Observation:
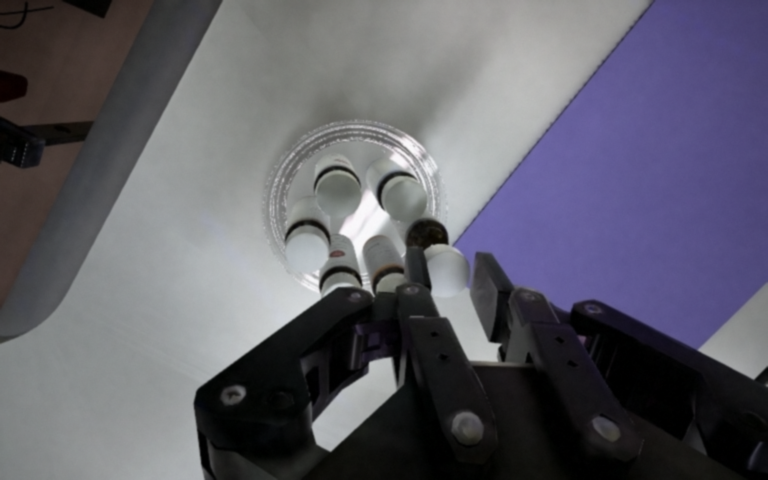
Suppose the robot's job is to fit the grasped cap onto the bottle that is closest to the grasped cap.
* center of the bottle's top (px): (432, 246)
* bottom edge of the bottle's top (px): (431, 262)
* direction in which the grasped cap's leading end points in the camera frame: [-0.10, -0.23, 0.97]
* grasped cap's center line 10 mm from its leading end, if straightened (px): (445, 274)
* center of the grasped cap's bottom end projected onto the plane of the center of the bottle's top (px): (424, 245)

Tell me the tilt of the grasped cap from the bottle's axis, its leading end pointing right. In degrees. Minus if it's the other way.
2.9

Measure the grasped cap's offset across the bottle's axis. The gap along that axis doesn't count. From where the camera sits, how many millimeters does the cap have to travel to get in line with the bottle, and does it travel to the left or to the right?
4 mm, to the right

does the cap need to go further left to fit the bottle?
no

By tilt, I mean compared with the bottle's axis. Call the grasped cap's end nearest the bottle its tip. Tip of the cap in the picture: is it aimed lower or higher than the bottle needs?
lower

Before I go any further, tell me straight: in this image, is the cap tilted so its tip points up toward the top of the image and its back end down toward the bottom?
No
